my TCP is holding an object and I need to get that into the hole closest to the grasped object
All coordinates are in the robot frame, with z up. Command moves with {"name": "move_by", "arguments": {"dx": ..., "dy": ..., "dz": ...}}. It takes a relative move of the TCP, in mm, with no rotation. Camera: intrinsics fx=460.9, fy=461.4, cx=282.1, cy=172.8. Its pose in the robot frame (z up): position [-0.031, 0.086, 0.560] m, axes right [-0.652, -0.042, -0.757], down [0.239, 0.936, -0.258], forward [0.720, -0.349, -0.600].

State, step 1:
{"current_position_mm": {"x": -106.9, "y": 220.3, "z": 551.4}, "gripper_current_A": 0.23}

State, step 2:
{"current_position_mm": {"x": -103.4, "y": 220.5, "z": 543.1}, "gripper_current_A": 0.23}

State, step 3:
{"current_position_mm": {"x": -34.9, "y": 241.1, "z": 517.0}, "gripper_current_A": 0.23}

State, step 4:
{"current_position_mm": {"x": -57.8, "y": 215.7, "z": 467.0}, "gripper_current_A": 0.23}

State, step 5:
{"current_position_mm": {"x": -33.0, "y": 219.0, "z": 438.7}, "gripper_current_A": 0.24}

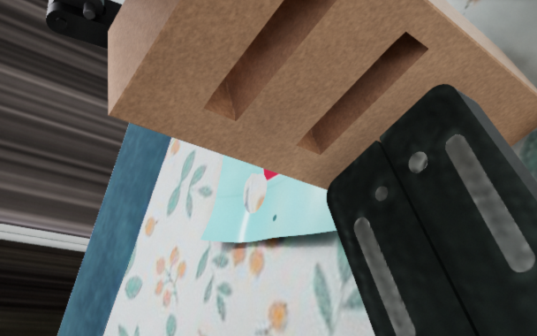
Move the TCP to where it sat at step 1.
{"name": "move_by", "arguments": {"dx": -73.9, "dy": 1.3, "dz": 112.7}}

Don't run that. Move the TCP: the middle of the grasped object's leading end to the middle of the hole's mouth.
{"name": "move_by", "arguments": {"dx": 12.8, "dy": -22.4, "dz": 1.9}}

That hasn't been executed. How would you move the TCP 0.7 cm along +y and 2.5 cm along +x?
{"name": "move_by", "arguments": {"dx": 25.0, "dy": 7.0, "dz": 0.0}}
